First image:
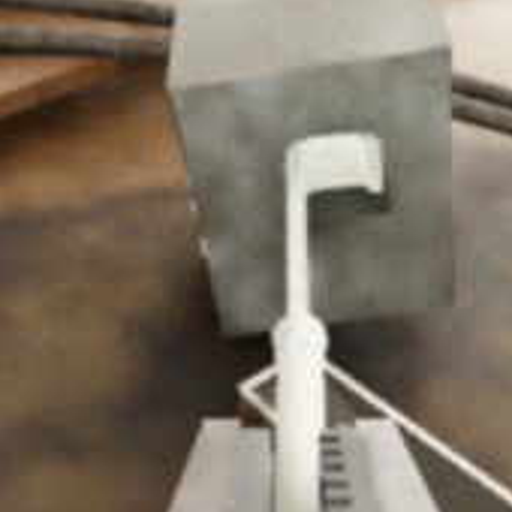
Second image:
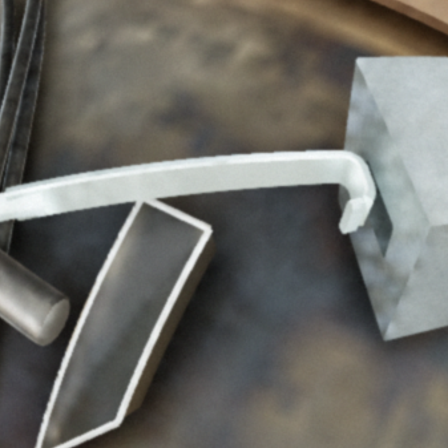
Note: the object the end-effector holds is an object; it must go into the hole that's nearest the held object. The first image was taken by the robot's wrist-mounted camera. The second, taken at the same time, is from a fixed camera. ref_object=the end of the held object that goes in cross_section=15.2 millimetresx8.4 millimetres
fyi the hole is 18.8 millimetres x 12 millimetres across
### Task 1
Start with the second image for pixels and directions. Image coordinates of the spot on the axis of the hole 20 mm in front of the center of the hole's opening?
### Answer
(282, 224)
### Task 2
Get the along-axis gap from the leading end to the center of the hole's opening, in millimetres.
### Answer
3
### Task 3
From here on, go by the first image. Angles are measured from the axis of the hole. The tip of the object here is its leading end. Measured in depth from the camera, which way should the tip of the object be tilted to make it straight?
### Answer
Toward the camera
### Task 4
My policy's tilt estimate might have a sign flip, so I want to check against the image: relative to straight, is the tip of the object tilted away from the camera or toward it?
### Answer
The tip is tilted away from the camera.
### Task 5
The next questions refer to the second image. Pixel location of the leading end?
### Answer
(366, 189)
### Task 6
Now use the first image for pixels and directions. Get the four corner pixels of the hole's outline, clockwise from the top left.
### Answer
(280, 162), (389, 146), (393, 212), (290, 226)
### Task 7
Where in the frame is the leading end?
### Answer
(333, 159)
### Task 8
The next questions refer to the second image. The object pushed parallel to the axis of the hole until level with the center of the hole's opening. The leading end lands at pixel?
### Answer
(379, 188)
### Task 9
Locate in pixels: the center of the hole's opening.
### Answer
(375, 208)
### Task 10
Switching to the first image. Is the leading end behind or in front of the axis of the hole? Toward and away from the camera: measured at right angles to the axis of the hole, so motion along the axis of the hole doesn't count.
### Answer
in front
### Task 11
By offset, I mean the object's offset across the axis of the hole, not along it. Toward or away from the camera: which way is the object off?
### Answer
Toward the camera
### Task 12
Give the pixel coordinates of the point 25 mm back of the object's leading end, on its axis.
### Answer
(339, 214)
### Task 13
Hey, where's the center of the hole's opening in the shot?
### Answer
(338, 188)
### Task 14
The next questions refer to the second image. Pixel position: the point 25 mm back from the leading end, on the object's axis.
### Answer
(240, 197)
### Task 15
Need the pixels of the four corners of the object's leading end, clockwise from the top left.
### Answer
(364, 153), (381, 199), (369, 226), (354, 181)
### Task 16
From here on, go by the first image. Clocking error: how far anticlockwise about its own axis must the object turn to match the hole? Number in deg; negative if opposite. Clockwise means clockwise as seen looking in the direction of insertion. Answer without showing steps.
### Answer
1
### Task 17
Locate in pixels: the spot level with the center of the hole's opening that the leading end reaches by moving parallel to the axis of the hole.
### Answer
(333, 152)
